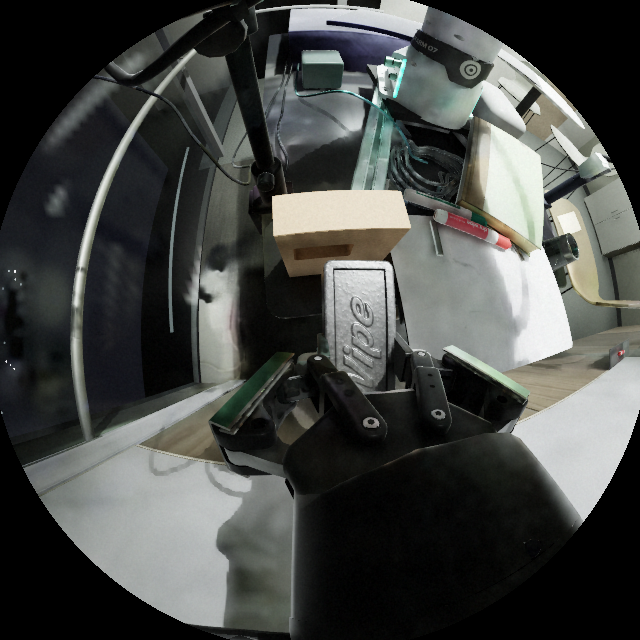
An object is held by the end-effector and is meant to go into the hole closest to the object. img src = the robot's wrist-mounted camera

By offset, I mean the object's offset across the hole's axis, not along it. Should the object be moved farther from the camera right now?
Yes

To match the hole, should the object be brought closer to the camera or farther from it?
Farther

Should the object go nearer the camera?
No

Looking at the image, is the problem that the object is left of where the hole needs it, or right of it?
It's right of it.

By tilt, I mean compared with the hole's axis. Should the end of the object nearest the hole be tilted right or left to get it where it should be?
left
